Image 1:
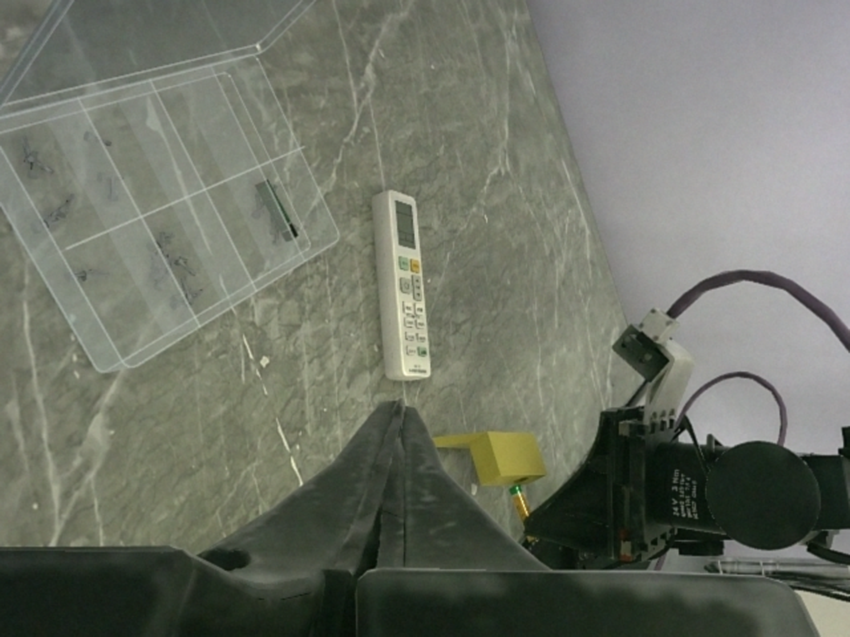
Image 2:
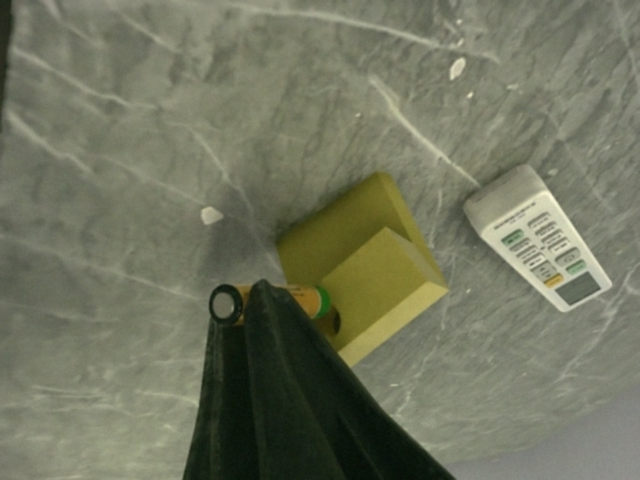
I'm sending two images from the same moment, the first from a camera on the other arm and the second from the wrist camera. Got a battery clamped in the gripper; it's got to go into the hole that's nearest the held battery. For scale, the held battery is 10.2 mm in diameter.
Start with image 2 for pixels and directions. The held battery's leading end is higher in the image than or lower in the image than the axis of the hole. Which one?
Higher

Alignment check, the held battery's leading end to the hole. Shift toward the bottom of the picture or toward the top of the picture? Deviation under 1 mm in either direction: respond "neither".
Down

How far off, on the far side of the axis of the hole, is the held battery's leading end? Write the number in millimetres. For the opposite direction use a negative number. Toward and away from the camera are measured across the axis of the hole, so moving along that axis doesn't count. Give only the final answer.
+0.4

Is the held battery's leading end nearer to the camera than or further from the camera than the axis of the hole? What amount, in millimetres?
0.4 mm further

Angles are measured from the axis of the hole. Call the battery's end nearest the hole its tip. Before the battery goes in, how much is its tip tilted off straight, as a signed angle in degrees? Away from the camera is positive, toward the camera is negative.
-7°

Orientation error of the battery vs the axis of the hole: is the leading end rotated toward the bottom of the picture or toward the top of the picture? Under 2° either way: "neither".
Up

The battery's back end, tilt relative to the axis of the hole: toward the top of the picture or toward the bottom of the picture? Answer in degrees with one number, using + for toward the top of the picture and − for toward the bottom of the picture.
-5
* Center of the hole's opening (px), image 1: (520, 480)
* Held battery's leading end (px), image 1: (513, 485)
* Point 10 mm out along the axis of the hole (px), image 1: (524, 492)
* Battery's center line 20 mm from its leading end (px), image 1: (523, 510)
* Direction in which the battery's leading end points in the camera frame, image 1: [-0.34, -0.88, 0.32]
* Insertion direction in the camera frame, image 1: [-0.25, -0.86, 0.44]
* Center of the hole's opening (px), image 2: (320, 321)
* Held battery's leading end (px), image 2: (318, 301)
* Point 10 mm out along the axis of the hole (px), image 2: (307, 321)
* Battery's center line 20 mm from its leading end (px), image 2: (281, 302)
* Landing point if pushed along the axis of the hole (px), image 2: (321, 301)
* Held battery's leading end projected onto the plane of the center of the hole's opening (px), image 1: (512, 482)
